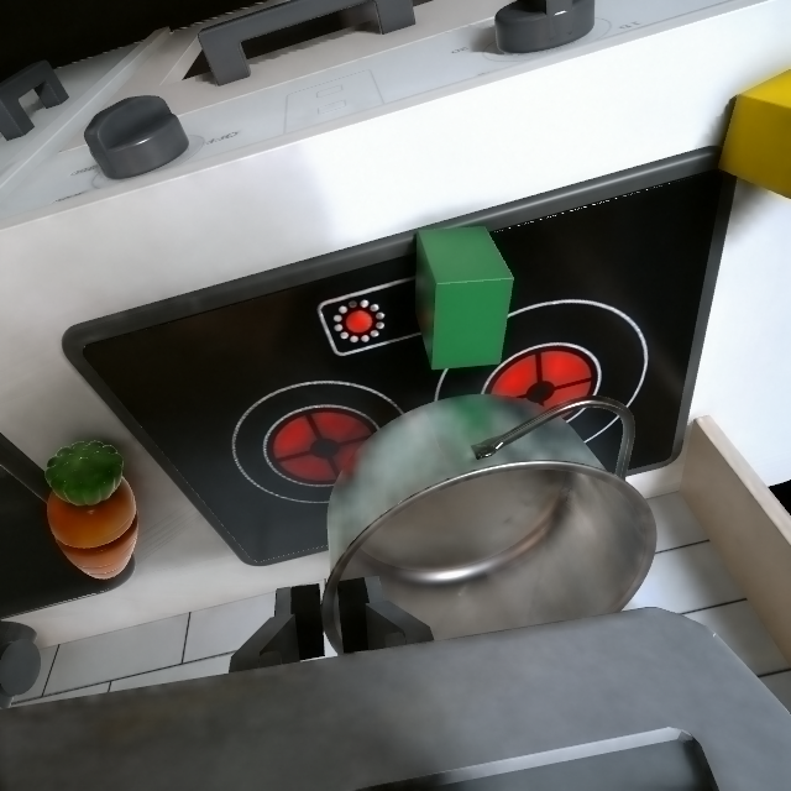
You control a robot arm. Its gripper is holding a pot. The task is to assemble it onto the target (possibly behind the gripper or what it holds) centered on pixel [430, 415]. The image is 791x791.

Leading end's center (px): [454, 490]
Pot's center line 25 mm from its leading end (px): [471, 535]
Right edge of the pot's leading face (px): [562, 457]
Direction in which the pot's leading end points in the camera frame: [-0.18, -0.55, 0.81]
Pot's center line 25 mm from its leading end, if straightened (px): [467, 540]
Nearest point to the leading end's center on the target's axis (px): [450, 494]
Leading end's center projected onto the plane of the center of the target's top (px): [433, 411]

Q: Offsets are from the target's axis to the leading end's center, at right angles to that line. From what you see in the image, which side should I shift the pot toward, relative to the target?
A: The left

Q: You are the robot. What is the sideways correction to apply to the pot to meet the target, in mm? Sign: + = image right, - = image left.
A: -2.2 mm

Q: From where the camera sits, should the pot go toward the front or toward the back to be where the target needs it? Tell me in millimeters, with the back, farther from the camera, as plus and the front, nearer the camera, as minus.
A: +2.0 mm

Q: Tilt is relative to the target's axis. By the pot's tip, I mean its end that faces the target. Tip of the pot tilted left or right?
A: Left

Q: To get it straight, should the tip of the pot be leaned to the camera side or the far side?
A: Lean it 7.1° to the camera side.

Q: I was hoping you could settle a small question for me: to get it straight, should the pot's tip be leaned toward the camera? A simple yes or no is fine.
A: Yes
